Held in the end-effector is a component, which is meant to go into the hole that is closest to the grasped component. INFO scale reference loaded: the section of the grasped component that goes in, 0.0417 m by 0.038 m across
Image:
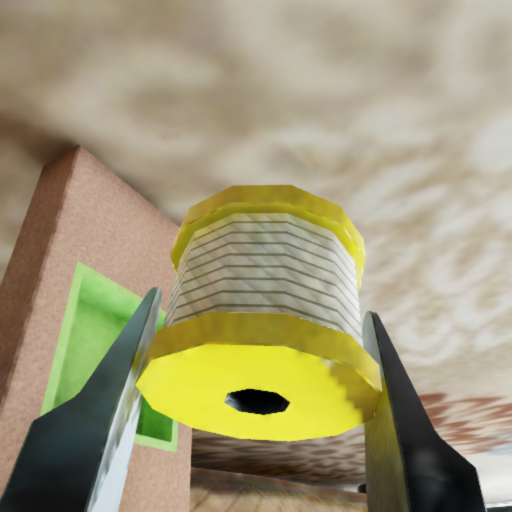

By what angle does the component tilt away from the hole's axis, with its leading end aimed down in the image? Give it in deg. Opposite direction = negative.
-1
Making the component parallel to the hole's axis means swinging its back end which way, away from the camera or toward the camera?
Away
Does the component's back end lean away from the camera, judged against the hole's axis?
No
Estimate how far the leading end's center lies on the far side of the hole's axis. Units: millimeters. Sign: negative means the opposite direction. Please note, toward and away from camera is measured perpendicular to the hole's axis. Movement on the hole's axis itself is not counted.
-12.1
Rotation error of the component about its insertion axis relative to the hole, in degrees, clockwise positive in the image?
+8
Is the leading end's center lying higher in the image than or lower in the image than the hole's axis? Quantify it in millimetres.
Lower, 0.1 mm
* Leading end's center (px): [187, 342]
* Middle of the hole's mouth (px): [128, 360]
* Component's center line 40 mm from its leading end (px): [331, 298]
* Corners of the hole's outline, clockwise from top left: [83, 272], [178, 325], [171, 442], [51, 412]
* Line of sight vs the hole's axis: 47 deg
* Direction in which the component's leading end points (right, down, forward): [-0.82, 0.32, 0.47]
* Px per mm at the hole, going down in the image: 3.3
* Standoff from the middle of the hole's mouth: 30.9 mm
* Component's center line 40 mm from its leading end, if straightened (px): [336, 295]
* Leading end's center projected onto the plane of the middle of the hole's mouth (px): [99, 369]
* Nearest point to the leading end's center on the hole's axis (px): [211, 333]
